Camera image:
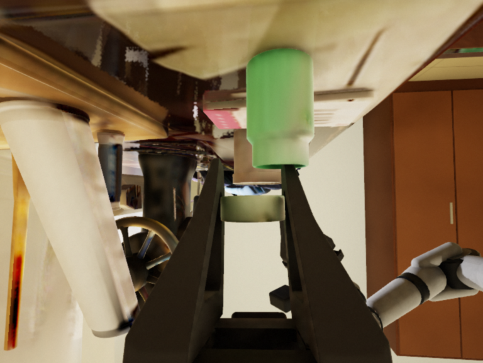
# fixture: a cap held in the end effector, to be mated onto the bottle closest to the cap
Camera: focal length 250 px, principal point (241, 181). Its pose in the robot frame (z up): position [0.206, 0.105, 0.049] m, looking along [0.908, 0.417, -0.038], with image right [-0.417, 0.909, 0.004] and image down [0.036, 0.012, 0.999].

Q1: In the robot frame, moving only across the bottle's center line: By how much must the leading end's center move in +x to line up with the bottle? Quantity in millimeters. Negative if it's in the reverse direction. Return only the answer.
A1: -9

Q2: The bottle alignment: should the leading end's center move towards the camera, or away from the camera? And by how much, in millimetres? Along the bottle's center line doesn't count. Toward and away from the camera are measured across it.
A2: Unclear from this view: probably between 5 mm towards and 12 mm away. A closer look or another angle would help.

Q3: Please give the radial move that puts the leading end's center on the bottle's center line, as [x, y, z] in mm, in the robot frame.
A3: [-9.0, 9.5, 0.0]

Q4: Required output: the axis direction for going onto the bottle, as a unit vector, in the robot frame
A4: [0.00, 0.00, -1.00]

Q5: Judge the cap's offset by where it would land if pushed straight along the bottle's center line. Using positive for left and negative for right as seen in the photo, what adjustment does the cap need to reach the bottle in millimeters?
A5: -13 mm

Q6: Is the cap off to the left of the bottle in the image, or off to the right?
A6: It's off to the left.

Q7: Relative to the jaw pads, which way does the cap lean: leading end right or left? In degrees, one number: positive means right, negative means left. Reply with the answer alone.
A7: +0.4

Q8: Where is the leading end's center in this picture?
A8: (252, 196)

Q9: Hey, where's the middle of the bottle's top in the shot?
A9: (280, 166)

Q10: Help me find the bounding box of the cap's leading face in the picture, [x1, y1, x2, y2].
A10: [220, 195, 284, 196]

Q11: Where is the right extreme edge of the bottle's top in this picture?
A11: (308, 166)

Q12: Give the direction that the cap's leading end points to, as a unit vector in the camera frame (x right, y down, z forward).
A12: [-0.02, -1.00, 0.08]

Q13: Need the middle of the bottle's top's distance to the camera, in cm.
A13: 11.4 cm

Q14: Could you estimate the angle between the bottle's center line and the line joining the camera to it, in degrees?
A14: 84.6°

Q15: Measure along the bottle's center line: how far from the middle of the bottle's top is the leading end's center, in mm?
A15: 13 mm

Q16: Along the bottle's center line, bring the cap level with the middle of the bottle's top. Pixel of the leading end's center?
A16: (252, 167)

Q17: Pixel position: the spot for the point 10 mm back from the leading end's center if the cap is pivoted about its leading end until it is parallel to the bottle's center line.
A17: (252, 217)
